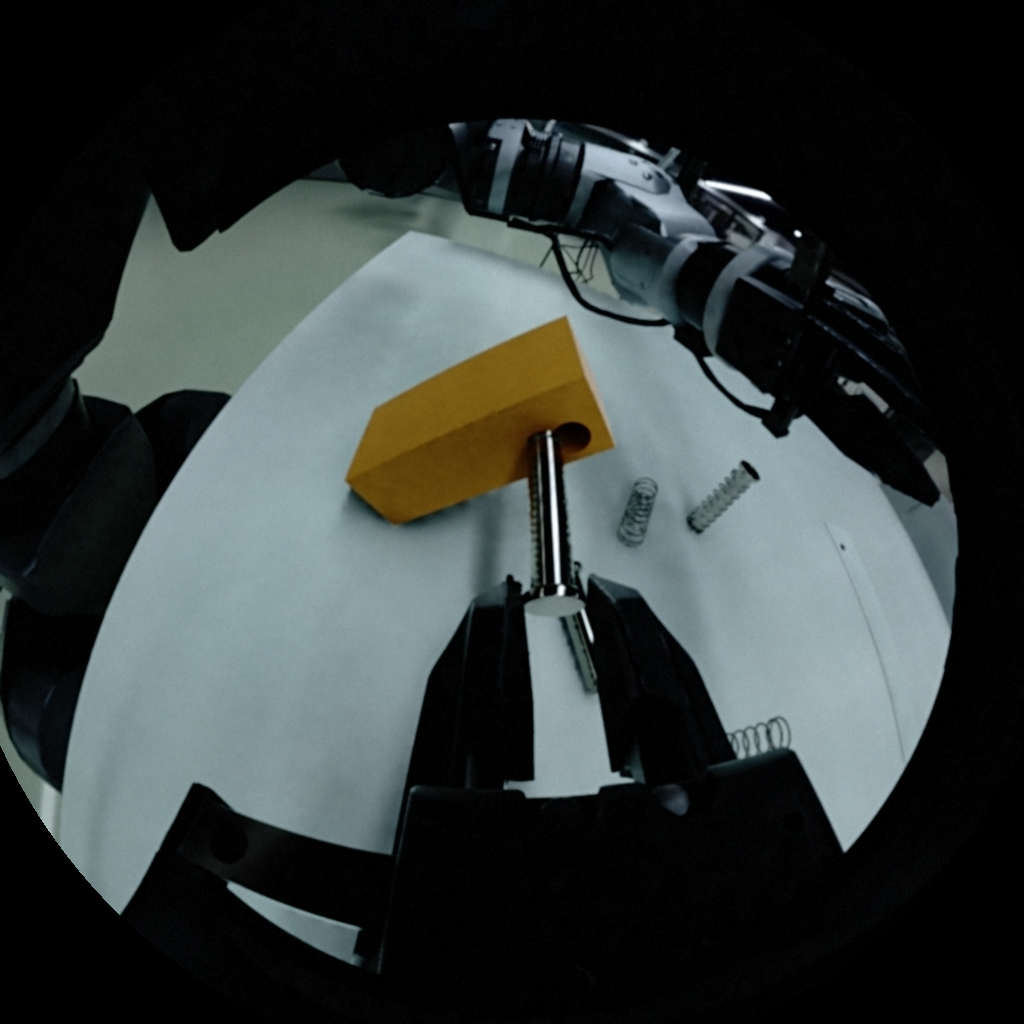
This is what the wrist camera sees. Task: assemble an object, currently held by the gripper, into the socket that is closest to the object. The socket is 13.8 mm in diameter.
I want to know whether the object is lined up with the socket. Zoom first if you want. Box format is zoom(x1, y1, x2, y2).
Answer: zoom(470, 370, 630, 530)
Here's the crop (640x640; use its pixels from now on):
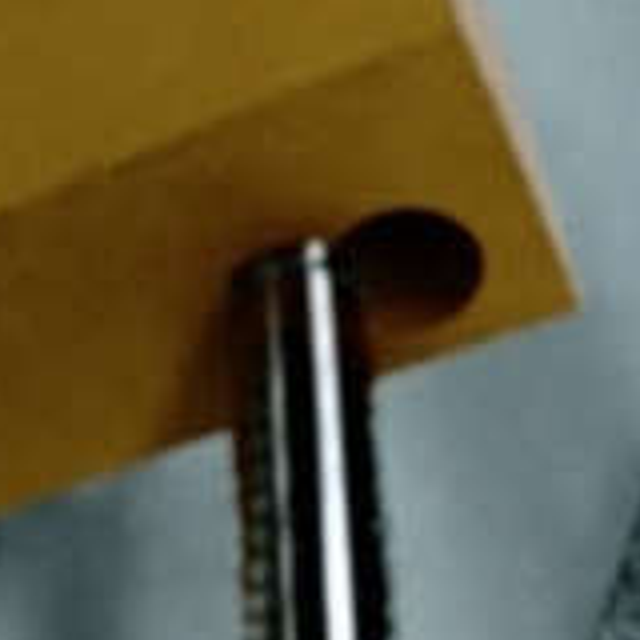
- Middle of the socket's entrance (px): (404, 273)
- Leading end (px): (296, 288)
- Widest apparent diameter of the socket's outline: 161 px
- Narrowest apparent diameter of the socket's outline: 123 px
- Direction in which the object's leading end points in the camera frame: [0.00, -0.83, 0.55]
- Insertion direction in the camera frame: [0.00, -0.77, 0.64]
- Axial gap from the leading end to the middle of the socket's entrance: 0.8 mm
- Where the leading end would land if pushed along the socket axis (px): (295, 282)
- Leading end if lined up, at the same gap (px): (405, 278)
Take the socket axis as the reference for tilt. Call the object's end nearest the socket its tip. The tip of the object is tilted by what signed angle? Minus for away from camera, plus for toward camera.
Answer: +6°
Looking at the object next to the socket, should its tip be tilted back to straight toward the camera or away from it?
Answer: Its tip should be tilted back away from the camera.
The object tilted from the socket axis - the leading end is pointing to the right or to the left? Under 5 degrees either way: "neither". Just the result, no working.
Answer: neither
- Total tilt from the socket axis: 6 degrees
